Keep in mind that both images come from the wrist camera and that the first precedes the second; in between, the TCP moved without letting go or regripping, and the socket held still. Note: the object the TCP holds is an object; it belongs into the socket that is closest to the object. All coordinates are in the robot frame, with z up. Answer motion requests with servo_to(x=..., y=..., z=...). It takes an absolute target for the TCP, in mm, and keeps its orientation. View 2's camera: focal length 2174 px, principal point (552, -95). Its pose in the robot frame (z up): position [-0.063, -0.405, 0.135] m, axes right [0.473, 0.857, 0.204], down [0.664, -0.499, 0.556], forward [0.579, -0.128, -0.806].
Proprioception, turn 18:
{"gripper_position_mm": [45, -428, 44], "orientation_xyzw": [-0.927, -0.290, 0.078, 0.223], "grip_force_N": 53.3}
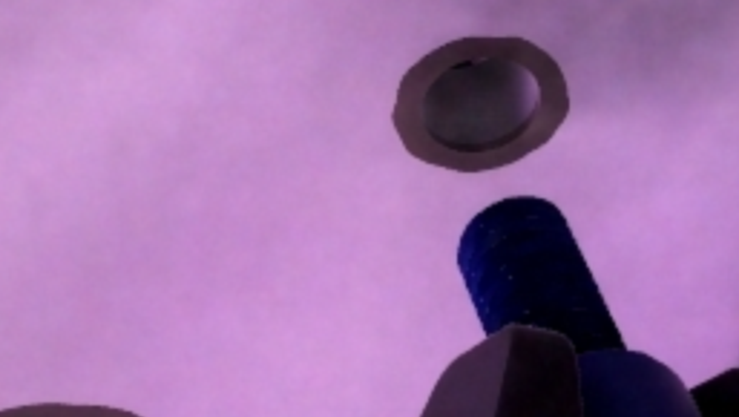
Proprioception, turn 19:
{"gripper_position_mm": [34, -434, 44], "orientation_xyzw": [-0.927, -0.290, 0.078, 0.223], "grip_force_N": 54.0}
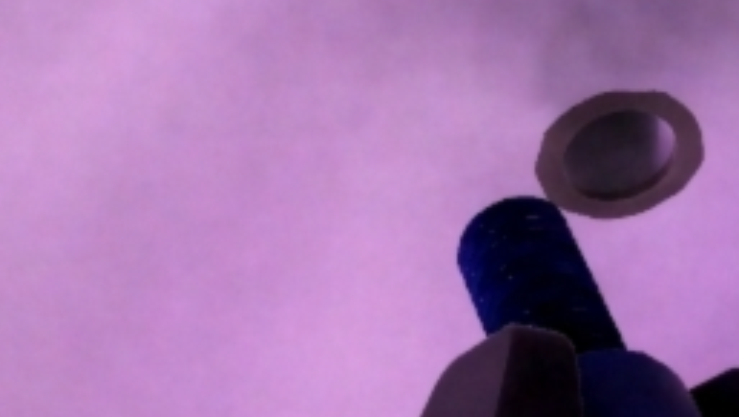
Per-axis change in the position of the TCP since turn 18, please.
[-11, -6, 0]
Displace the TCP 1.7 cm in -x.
servo_to(x=17, y=-434, z=44)
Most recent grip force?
54.0 N
